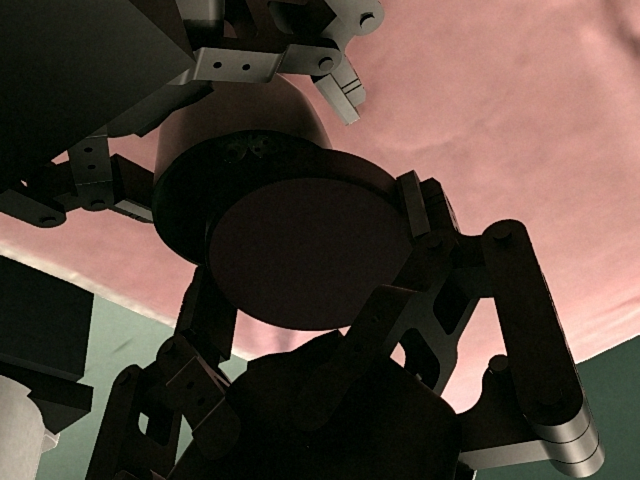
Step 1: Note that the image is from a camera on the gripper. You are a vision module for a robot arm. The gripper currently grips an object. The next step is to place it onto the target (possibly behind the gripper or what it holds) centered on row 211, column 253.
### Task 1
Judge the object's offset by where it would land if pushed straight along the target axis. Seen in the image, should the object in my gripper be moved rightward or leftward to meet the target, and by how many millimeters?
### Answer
Leftward, 20.5 mm

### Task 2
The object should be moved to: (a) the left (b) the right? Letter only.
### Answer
a

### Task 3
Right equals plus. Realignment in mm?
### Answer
-20.5 mm

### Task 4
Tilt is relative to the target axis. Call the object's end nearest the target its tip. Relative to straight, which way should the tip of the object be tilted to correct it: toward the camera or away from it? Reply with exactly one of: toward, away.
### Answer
toward

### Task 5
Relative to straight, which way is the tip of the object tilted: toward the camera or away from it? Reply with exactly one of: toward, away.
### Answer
away

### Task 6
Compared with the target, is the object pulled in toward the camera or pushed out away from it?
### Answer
Pushed out

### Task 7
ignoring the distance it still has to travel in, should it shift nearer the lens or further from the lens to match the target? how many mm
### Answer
nearer the lens, 11.2 mm

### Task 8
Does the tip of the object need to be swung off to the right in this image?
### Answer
No.
